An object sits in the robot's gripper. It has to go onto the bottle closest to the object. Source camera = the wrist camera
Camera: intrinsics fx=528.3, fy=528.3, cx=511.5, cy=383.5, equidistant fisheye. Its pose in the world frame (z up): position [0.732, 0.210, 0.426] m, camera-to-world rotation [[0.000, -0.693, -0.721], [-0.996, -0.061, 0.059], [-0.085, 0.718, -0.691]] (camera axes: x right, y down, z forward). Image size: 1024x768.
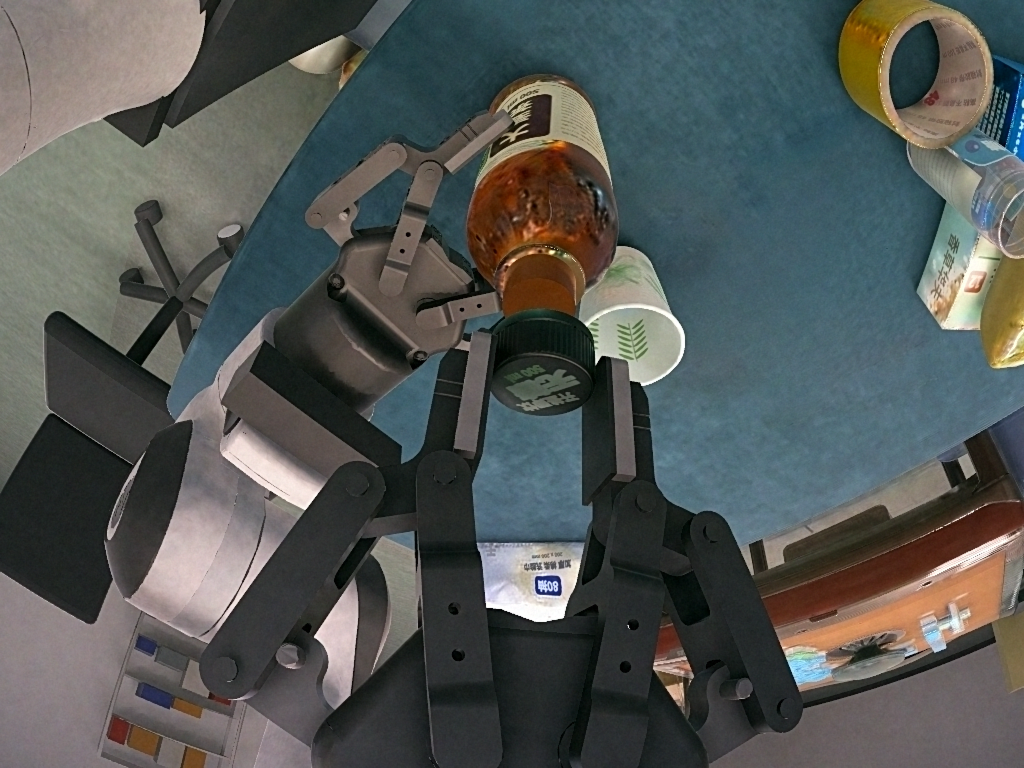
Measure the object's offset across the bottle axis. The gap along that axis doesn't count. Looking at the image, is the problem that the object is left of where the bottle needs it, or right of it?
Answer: It's right of it.

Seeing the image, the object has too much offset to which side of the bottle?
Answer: The right

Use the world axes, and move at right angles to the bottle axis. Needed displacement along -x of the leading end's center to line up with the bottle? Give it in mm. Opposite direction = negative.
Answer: 5.7

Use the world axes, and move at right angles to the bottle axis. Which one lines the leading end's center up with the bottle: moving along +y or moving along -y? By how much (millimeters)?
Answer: 2.0 mm +y

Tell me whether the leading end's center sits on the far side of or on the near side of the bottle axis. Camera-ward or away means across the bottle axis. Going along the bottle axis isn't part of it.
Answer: near side

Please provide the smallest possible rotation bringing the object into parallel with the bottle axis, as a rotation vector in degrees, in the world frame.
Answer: [-1, 8, 0]

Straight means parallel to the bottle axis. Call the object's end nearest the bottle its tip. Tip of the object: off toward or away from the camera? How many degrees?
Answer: Toward, 7.5°

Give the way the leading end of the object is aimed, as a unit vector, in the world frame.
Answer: [0.13, 0.01, -0.99]

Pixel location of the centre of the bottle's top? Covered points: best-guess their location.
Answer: (538, 308)

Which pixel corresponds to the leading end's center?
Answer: (542, 344)

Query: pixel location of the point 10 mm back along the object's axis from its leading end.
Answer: (541, 371)

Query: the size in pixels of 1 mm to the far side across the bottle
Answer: 2.3

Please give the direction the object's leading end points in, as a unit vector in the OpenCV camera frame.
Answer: [0.07, -0.80, 0.59]

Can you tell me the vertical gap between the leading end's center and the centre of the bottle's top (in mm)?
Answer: 24.5

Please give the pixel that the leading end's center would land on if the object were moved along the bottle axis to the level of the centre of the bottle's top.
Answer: (545, 295)
